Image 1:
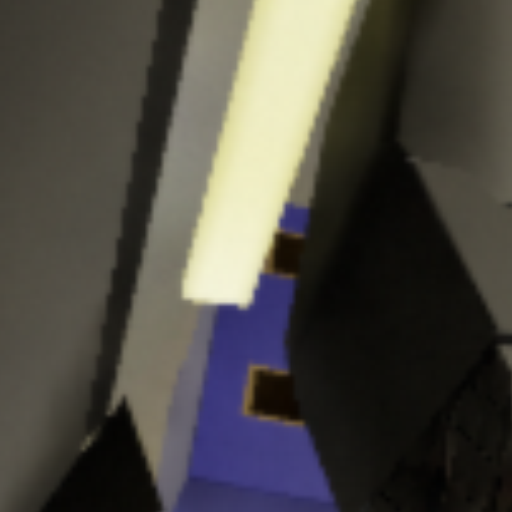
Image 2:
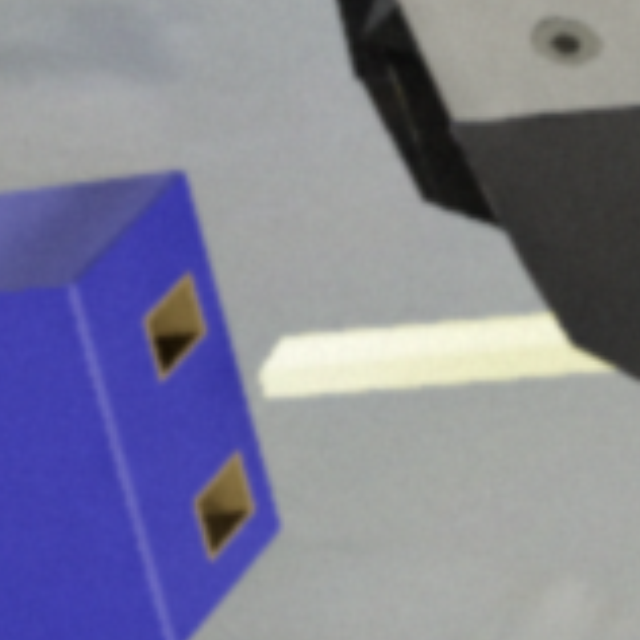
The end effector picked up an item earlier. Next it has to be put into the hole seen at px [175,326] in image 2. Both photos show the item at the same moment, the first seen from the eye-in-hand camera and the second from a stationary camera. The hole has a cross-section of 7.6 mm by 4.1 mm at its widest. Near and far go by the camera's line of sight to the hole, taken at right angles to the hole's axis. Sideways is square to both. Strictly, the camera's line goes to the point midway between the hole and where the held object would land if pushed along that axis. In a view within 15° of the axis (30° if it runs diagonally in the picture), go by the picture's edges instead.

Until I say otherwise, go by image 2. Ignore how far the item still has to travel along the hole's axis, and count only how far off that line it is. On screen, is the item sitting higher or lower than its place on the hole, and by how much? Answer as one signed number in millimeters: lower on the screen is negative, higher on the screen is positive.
-3.6 mm

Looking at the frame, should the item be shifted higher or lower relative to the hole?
Higher

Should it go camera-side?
Yes.
